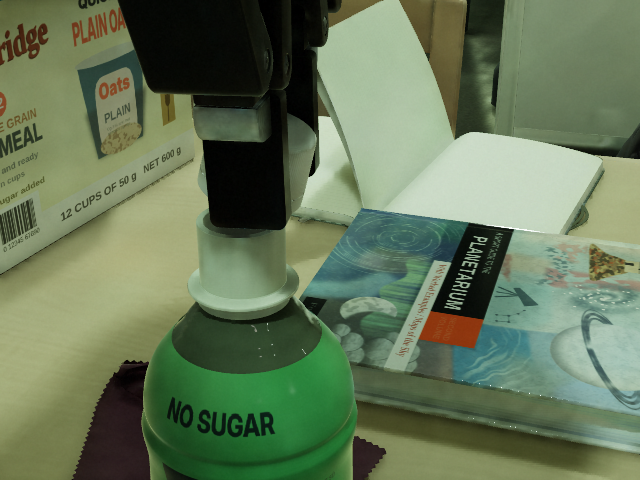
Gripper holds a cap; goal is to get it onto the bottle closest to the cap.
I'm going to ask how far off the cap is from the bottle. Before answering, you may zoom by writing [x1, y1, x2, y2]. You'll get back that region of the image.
[130, 110, 340, 320]
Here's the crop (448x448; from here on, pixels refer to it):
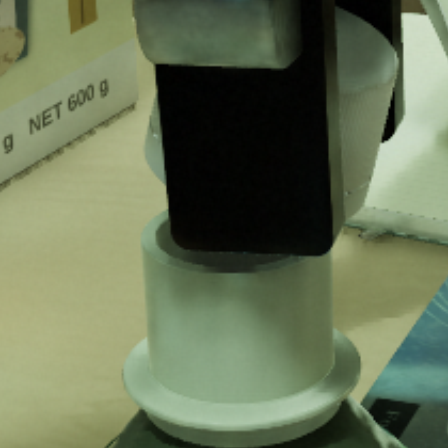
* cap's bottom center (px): (255, 170)
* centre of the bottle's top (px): (236, 231)
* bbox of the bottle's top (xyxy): [140, 193, 331, 273]
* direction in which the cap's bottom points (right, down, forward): [-0.25, 0.84, 0.48]
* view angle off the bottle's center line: 65 degrees
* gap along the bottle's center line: 0.005 m
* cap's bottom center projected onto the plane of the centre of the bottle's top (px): (257, 205)
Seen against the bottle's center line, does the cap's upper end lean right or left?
right
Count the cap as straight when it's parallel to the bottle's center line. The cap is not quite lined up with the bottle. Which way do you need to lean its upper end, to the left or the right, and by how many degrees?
To the left, 14°
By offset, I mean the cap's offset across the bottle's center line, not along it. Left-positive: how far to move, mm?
3 mm
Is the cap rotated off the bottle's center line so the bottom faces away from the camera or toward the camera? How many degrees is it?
away, 5 degrees
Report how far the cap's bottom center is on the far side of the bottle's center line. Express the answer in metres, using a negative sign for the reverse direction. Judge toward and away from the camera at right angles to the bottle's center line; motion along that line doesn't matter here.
+0.008
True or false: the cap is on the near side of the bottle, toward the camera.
False
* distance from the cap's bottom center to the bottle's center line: 0.009 m
